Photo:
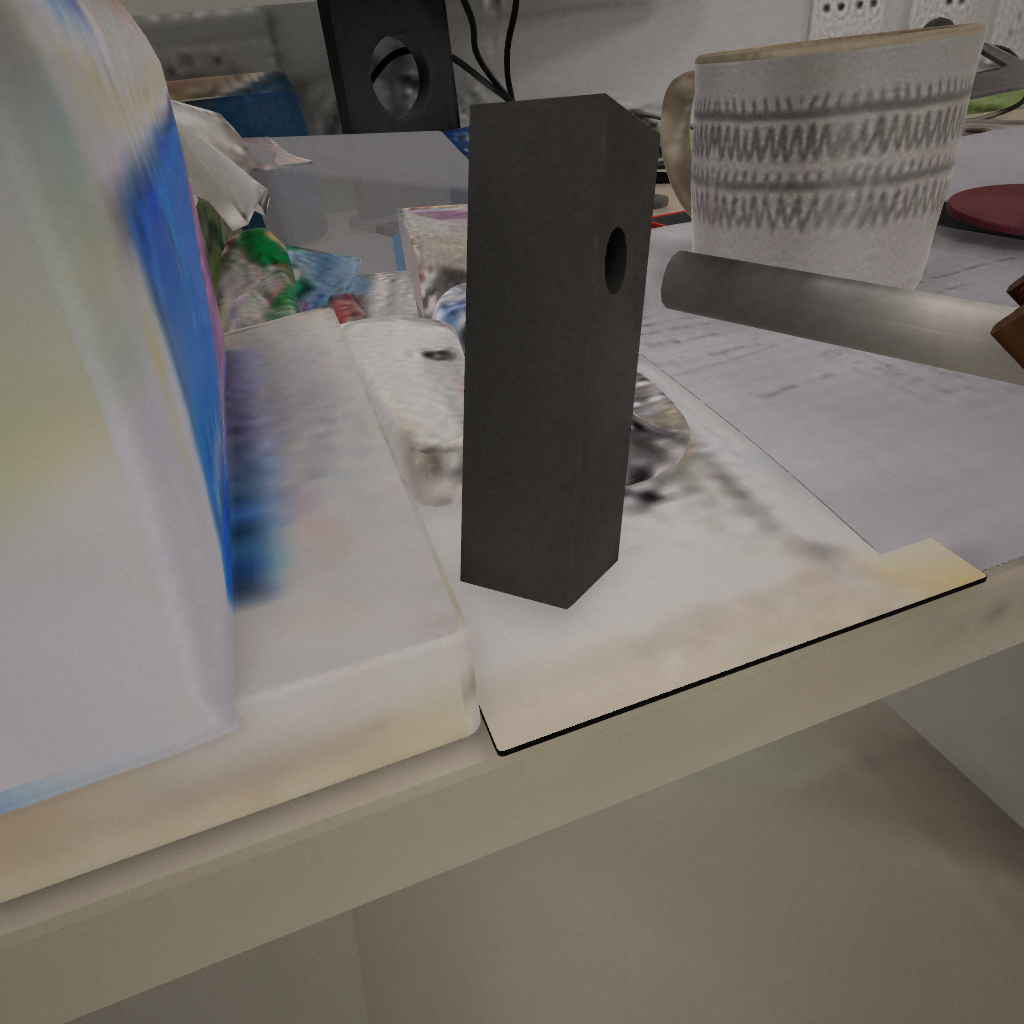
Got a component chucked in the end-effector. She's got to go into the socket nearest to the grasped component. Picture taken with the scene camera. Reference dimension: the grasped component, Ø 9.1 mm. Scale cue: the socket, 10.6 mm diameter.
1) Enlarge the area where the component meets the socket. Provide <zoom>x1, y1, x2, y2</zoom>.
<zoom>480, 50, 900, 470</zoom>
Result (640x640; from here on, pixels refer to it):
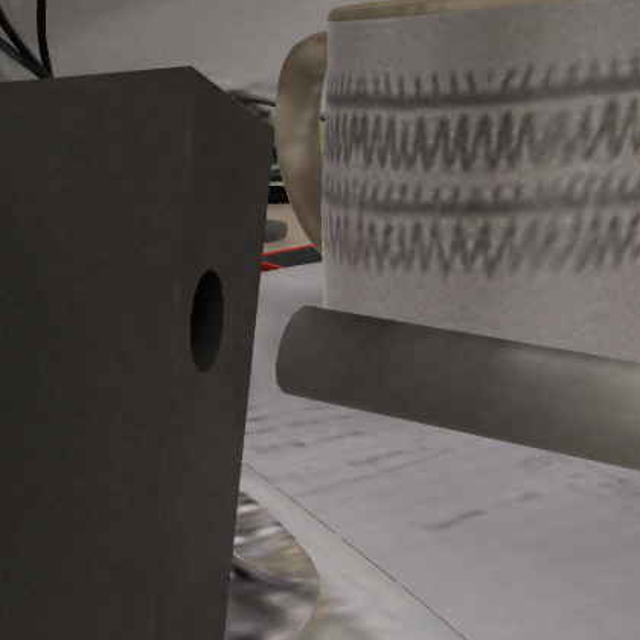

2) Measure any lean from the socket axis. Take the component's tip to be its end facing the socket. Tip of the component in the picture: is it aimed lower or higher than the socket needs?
higher

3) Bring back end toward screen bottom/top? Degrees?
Toward screen top, 8°

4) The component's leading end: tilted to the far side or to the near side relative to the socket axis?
Far side

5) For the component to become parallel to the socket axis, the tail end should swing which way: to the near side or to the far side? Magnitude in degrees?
Far side, 6°

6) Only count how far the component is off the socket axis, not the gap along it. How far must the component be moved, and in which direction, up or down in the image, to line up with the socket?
2 mm up

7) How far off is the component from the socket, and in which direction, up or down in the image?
2 mm down

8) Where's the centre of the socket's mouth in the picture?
(207, 321)

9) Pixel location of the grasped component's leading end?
(291, 349)

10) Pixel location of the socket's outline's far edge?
(223, 322)

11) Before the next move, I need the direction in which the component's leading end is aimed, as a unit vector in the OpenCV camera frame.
[-0.82, -0.34, 0.46]

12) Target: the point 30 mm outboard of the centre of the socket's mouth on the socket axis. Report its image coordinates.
(504, 329)

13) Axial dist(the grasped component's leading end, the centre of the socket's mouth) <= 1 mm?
No

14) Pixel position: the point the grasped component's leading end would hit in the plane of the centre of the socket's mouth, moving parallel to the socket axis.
(205, 345)

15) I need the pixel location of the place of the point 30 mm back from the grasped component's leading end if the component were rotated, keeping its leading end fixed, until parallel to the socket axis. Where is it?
(610, 360)
